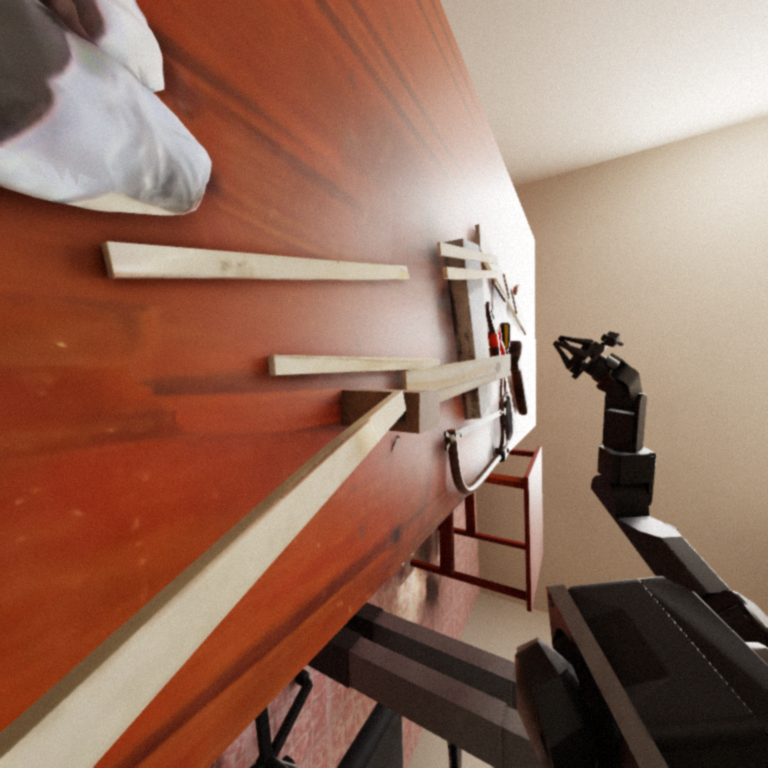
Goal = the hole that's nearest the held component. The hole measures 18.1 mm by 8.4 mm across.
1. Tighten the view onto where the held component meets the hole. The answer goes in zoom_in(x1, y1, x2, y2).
zoom_in(340, 360, 440, 460)
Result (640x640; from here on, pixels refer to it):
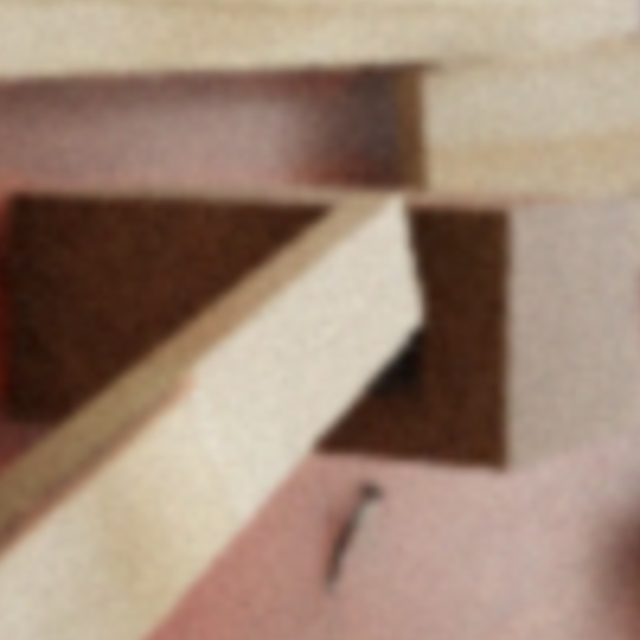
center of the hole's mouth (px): (391, 327)
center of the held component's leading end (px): (389, 256)
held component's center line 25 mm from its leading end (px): (314, 331)
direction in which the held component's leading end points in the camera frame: [0.37, -0.28, 0.89]
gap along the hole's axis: 15 mm
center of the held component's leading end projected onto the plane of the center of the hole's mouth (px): (446, 249)

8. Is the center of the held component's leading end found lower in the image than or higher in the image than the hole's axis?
higher

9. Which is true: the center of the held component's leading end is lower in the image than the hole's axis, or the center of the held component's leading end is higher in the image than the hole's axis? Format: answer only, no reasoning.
higher

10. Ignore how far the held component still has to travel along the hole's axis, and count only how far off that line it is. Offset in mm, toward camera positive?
9 mm

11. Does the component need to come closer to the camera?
No.

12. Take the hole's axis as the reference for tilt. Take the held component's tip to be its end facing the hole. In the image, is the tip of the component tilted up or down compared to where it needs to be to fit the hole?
up

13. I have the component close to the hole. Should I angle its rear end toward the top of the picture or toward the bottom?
Top

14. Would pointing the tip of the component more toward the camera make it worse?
No

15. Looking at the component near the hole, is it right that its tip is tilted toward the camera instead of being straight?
No
